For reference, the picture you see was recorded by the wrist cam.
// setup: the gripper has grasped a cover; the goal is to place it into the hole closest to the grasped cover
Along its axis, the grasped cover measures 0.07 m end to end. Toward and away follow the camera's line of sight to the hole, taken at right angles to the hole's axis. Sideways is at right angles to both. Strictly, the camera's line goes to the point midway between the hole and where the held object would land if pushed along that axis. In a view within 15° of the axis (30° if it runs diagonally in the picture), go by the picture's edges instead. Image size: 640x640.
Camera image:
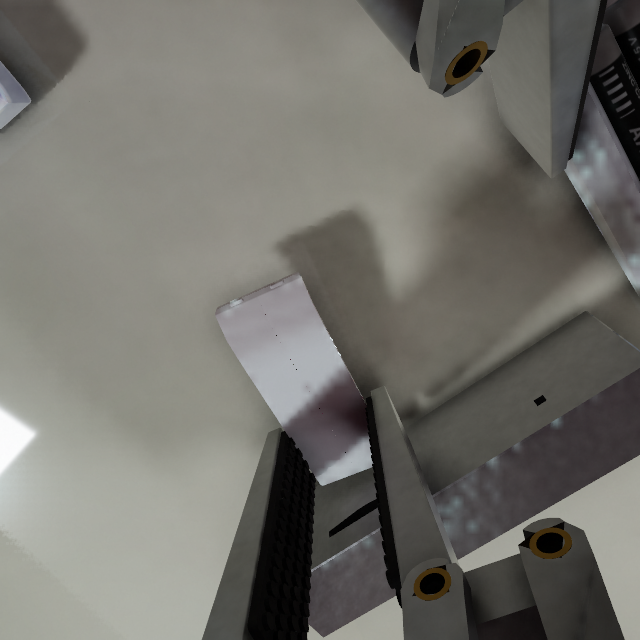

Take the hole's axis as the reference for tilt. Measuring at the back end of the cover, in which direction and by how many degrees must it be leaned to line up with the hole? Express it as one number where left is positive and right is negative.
+9°

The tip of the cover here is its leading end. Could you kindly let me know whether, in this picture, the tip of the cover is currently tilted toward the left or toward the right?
The tip is tilted toward the left.

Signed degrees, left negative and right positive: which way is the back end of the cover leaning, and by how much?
+9°

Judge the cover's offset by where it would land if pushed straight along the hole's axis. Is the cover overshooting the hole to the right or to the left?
right

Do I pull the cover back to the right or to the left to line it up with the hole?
left

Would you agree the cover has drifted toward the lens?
No

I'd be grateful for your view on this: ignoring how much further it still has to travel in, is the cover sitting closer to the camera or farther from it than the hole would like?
farther

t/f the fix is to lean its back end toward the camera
false

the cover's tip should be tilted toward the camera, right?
yes

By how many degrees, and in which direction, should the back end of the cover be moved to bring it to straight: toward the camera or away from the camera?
12°, away from the camera
